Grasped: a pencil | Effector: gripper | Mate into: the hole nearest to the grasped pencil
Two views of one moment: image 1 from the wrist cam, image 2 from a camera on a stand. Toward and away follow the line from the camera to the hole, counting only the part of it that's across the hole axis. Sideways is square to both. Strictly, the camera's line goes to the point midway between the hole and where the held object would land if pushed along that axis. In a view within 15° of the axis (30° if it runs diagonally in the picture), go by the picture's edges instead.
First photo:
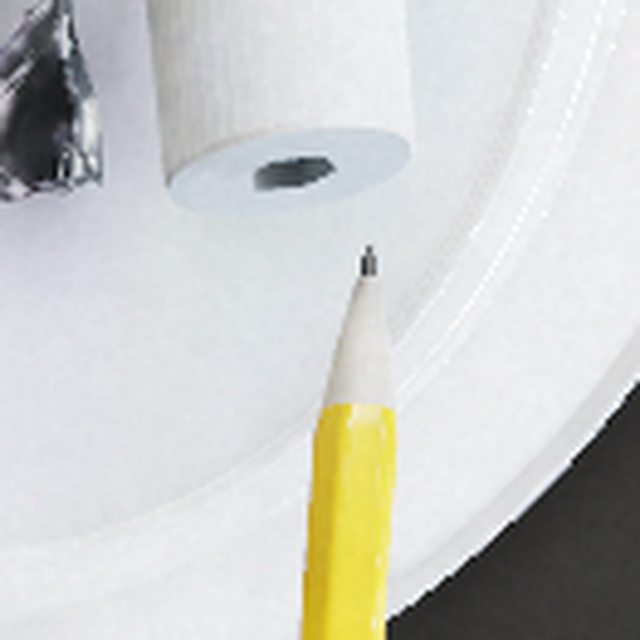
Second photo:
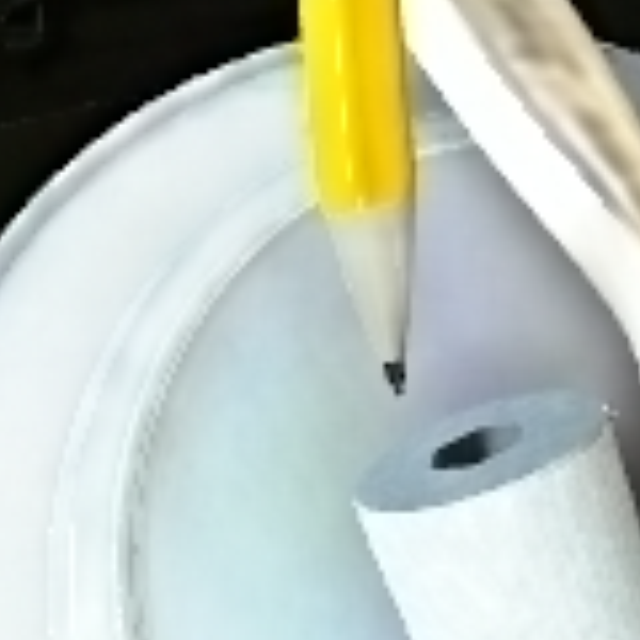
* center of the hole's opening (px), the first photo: (288, 174)
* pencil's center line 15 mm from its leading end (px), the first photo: (356, 429)
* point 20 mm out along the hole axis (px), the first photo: (311, 416)
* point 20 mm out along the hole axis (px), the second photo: (401, 201)

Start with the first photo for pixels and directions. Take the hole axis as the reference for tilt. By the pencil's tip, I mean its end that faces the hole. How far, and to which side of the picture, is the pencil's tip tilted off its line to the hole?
10° to the right

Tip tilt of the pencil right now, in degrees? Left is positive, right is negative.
-10°
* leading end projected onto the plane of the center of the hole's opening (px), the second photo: (431, 485)
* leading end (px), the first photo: (370, 245)

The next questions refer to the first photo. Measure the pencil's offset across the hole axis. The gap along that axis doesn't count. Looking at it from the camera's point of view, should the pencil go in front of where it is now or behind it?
behind
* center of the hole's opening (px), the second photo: (476, 446)
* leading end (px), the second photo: (399, 395)
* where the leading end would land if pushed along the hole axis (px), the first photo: (362, 155)
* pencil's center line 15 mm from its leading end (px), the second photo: (368, 186)

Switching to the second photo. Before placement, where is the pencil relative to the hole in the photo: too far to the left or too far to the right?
It's too far to the left.

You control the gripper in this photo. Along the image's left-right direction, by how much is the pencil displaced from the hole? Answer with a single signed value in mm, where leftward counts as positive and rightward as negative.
+4 mm
